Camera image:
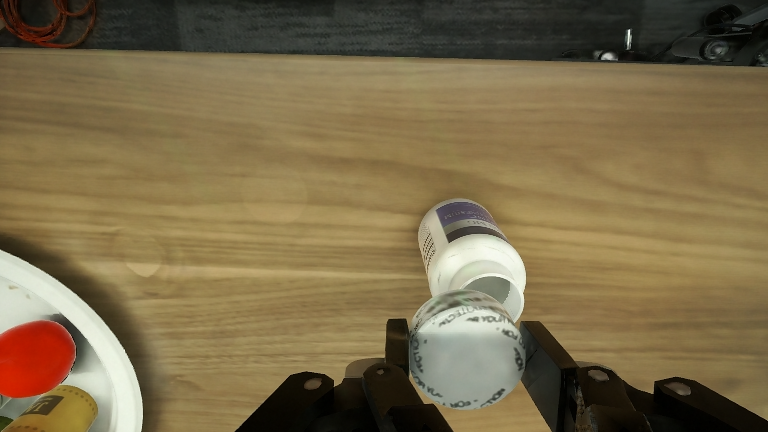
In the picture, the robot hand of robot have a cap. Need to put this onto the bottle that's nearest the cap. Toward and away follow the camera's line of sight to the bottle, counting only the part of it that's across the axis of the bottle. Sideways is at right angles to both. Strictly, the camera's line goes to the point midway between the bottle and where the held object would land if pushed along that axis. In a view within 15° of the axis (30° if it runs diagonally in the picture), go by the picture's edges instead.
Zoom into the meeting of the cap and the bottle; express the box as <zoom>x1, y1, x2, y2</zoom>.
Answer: <zoom>330, 170, 580, 420</zoom>
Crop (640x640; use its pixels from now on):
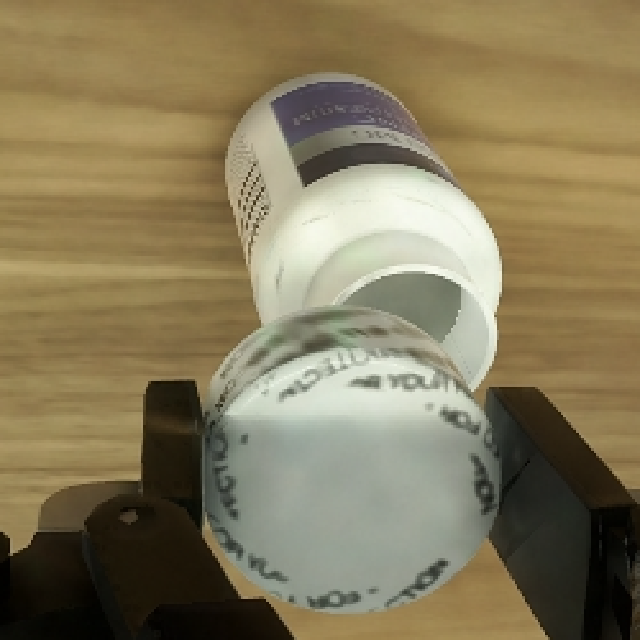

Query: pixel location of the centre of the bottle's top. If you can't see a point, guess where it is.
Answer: (406, 345)

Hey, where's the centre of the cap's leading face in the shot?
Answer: (334, 424)

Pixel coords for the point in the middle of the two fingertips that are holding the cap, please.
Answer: (332, 438)

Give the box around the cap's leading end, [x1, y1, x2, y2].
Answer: [200, 301, 467, 540]

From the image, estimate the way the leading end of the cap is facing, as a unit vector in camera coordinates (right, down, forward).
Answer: [0.01, -0.25, 0.97]

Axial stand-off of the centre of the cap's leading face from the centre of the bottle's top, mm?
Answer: 27.8 mm

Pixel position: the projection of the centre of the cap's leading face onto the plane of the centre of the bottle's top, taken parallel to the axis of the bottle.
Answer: (303, 326)

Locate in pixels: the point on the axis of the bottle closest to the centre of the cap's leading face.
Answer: (452, 446)

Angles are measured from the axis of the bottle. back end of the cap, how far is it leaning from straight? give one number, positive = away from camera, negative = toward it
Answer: -6°

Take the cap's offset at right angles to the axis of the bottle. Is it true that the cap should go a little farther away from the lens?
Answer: Yes

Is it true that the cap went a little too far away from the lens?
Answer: No
